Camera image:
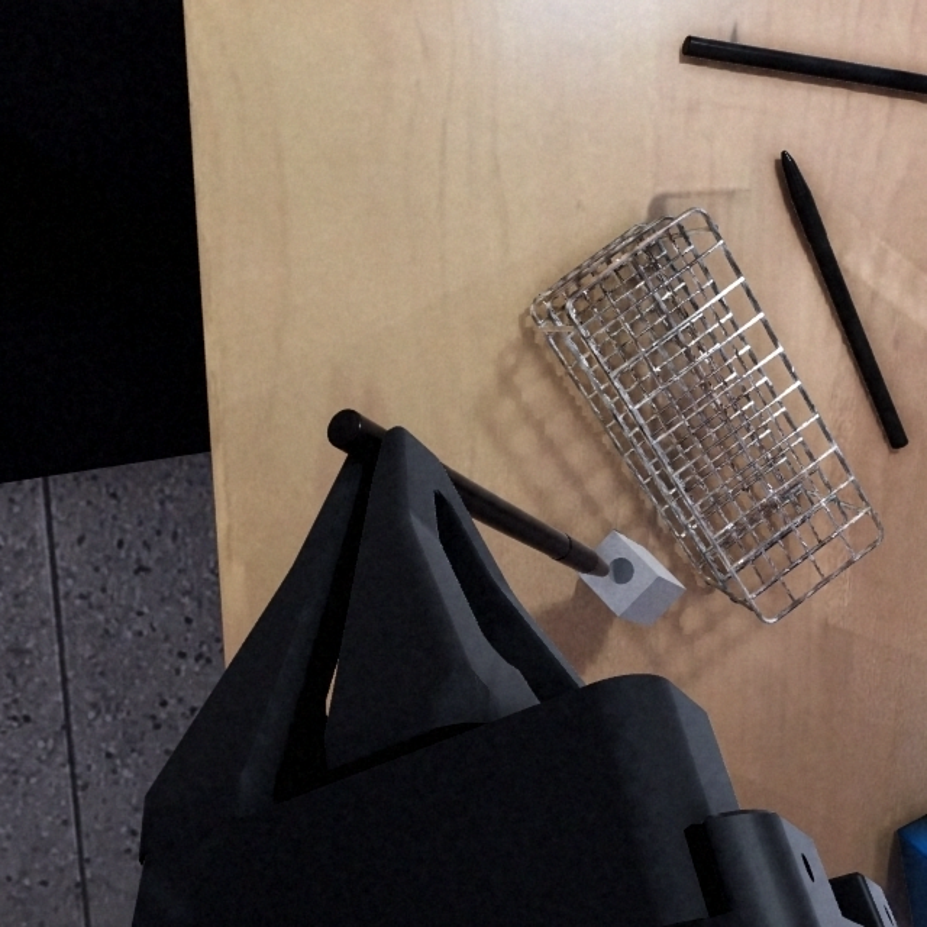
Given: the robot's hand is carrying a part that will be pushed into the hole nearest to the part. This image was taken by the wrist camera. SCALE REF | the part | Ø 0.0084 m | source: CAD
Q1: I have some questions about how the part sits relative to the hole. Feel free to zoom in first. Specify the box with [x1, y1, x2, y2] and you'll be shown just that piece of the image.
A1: [550, 490, 700, 640]
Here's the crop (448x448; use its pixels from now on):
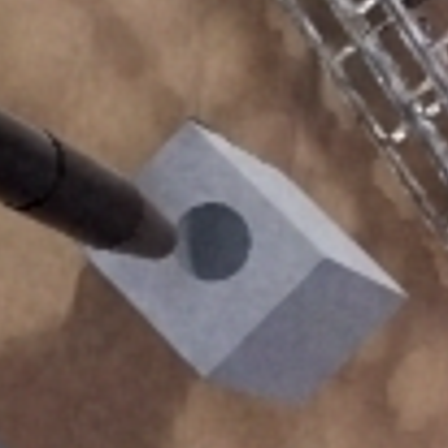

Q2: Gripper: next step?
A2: Swing the part's back end 2° down in the image and 3° closer to the camera, pivoting on its leading end. Move the part 2.2 mm up in the image and 4.9 mm farther from the camera. Then guide it straight in.

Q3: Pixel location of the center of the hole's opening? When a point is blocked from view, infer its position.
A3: [211, 242]

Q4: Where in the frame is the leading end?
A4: [170, 245]

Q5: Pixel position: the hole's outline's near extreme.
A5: [248, 257]

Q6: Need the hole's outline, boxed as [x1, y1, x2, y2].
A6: [171, 202, 251, 281]

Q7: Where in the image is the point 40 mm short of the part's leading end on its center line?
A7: [29, 168]

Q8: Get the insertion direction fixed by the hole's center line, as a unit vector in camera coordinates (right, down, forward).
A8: [0.45, 0.24, 0.86]

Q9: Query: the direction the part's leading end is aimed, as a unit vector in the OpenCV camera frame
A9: [0.48, 0.29, 0.83]

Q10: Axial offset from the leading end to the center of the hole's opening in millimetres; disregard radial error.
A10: 27.5 mm

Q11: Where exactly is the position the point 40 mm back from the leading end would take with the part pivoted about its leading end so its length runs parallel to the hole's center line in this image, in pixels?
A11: [41, 192]

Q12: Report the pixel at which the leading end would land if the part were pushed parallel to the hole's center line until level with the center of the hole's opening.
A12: [241, 275]
